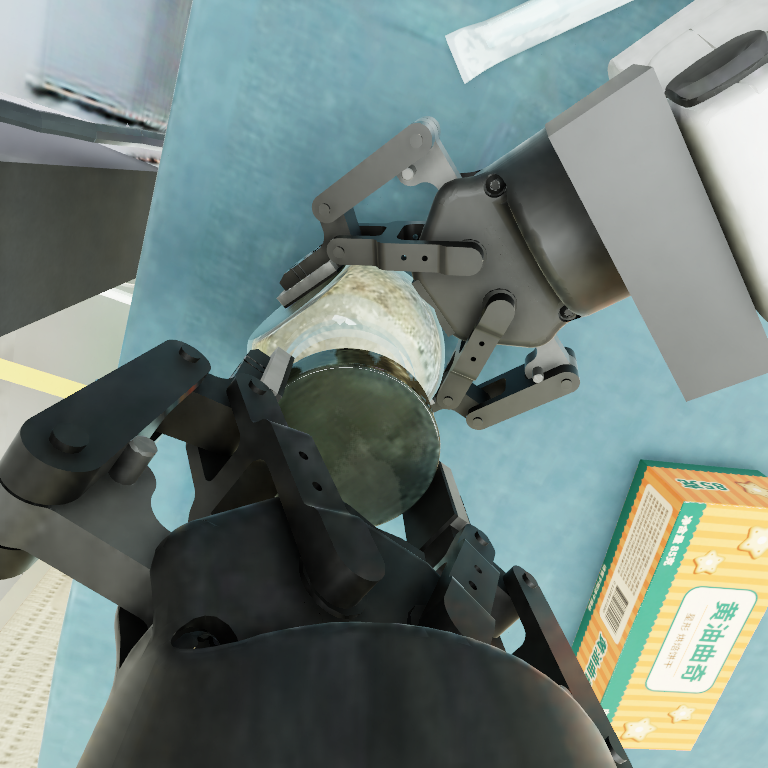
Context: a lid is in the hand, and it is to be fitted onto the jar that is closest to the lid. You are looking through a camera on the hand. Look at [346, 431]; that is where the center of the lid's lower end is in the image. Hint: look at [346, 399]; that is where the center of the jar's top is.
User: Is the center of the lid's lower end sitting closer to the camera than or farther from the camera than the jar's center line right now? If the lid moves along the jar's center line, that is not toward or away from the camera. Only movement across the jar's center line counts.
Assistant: farther

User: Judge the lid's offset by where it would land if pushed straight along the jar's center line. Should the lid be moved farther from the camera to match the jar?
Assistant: No
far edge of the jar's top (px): [345, 463]
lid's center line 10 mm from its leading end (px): [346, 443]
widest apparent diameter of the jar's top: 147 px
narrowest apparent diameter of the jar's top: 133 px
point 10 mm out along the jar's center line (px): [346, 409]
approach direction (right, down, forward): [-0.06, -0.37, 0.93]
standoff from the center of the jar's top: 22.8 mm
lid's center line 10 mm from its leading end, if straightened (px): [346, 443]
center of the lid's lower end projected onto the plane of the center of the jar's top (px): [347, 406]
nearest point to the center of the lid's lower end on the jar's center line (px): [346, 424]
